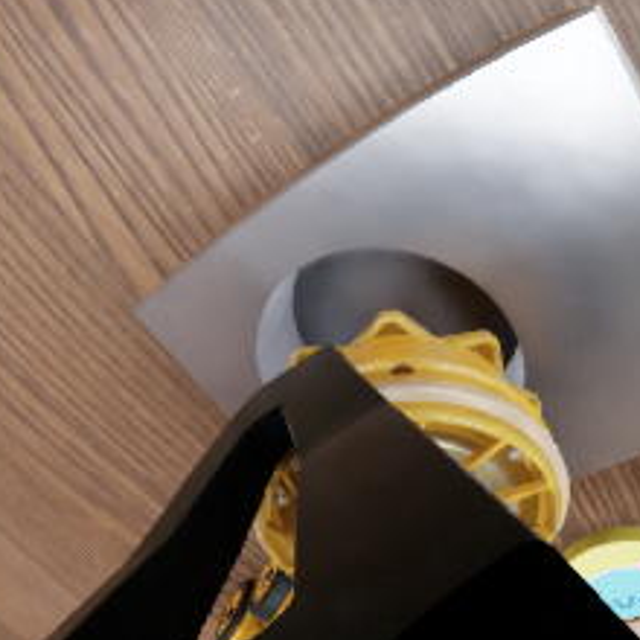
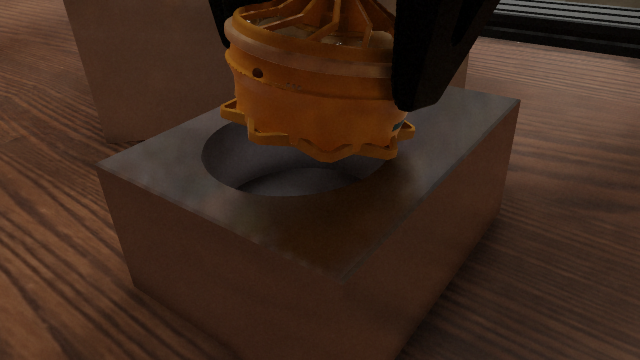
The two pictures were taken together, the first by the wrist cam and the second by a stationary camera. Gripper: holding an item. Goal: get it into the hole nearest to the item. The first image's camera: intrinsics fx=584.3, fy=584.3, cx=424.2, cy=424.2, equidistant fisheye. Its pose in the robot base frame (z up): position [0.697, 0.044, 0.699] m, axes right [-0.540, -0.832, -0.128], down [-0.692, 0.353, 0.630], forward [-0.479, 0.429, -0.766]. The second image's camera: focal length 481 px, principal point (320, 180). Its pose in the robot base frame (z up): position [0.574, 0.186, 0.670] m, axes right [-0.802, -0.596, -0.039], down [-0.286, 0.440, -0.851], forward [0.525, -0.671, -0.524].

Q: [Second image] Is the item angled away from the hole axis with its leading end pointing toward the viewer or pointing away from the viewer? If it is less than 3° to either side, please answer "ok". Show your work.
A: Leading end at (317, 120)
20 mm back along its center line: (329, 44)
If it were straight, that would be at (314, 44)
The difference has a component of 0.7 px away from the viewer
At about 1.18 px/mm, that's 0.7 / 1.18 = 0.6 mm
Its back end leans asin(0.6 / 20) = 2° that way, so its leading end points toward the viewer
Answer: ok

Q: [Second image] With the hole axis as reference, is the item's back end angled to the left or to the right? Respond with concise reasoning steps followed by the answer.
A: Leading end at (317, 120)
20 mm back along its center line: (329, 44)
If it were straight, that would be at (314, 44)
The difference has a component of 15.0 px to the right
At about 4.09 px/mm, that's 15.0 / 4.09 = 3.7 mm
Its back end leans asin(3.7 / 20) = 11° that way, so its leading end points to the left
Answer: right

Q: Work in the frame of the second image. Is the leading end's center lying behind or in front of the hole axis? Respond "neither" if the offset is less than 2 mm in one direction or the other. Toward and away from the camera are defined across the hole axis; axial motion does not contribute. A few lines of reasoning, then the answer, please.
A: The second image: leading end at (317, 120), hole at (296, 143)
The first image: leading end at (403, 428), hole at (384, 375)
Let g be the gap along the axis, d the offset away from the second image's camera, and s the offset to the right in the second image
s ≈ 6.3 mm
In the second image it looks 5.9 mm out along the axis: 0.89 g + 0.46 d - 0.01 s = 5.9
In the first image it looks 8.3 mm out along the axis: 0.59 g - 0.81 d + 0.01 s = 8.3
Solving: g = 8.7 mm, d = -3.8 mm
Answer: in front

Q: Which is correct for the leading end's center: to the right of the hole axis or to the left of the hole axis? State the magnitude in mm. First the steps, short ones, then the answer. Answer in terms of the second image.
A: Leading end at (317, 120), hole at (296, 143)
Gap along the axis ≈ 8.7 mm
Pushed straight in, it lands at (319, 149)
Its miss has a component of 22.5 px to the right
Scale that way ≈ 3.6 px/mm
Offset = 22.5 / 3.6 = 6.2 mm
Answer: right, 6.2 mm
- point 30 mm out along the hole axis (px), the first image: (350, 486)
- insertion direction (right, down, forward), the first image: [0.13, -0.63, 0.77]
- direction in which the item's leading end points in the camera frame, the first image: [-0.06, -0.65, 0.75]
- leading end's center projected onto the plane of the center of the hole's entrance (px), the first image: (409, 400)

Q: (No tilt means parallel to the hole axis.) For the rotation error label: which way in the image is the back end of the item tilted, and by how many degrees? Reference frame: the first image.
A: Right, 11°

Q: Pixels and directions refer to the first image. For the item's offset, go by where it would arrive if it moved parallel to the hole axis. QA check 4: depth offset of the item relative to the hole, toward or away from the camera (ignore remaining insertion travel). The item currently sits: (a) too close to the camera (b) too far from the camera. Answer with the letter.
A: b
